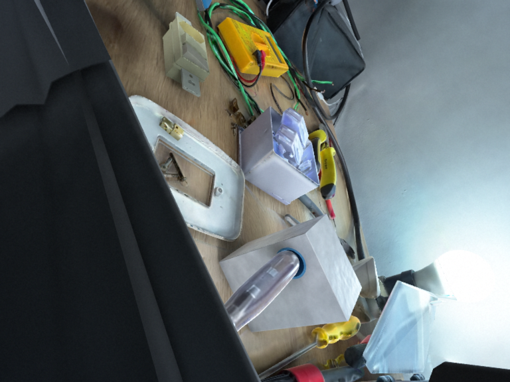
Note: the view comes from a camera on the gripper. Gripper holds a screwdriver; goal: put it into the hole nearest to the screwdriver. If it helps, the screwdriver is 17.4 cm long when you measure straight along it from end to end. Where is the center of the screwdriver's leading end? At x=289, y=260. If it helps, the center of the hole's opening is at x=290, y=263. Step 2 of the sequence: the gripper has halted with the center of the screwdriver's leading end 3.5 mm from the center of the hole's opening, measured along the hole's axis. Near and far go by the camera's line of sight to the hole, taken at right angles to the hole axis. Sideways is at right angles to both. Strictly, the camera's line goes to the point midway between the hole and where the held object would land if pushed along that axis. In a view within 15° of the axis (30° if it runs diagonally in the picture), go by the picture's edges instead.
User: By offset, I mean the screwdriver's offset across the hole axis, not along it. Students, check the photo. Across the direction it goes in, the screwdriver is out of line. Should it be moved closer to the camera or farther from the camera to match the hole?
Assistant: Farther
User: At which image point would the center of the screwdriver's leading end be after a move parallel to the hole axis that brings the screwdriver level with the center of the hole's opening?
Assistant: x=291, y=258
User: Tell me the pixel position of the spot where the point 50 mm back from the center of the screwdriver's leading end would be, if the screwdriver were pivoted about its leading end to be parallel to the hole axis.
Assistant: x=248, y=301
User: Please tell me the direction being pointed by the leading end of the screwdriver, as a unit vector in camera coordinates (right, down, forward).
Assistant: [0.52, -0.20, 0.83]
